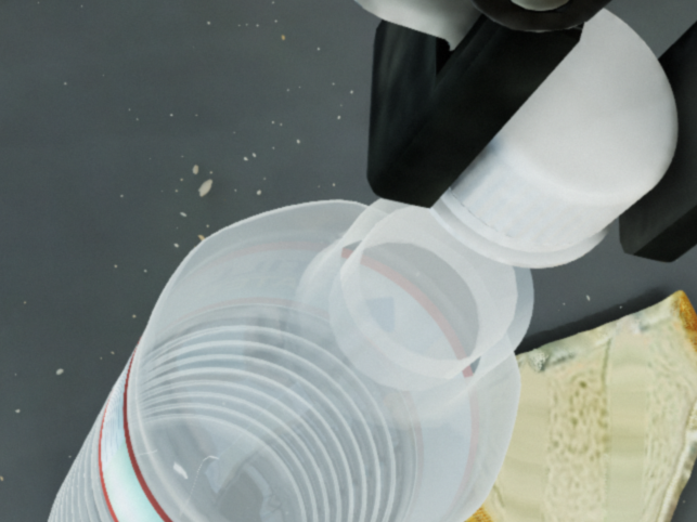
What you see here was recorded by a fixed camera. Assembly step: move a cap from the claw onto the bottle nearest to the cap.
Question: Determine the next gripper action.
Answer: Shift the cap 1.8 mm to the right and 4.3 mm toward the bottom of the picture. Then push it straight on.
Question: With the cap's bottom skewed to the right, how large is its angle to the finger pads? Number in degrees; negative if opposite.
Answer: 0
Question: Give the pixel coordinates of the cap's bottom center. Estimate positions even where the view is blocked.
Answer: (513, 159)
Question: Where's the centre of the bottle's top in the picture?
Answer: (440, 281)
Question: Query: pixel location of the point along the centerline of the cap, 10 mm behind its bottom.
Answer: (552, 119)
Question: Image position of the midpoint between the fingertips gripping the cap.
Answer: (522, 152)
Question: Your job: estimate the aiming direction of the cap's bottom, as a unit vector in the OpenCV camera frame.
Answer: [-0.50, 0.36, 0.79]
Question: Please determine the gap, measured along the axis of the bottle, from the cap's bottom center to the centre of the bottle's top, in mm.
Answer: 27.8
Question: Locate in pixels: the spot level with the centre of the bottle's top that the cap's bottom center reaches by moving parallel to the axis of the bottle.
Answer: (429, 248)
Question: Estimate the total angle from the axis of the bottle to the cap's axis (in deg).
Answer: 2
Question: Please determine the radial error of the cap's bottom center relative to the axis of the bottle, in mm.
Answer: 4.7
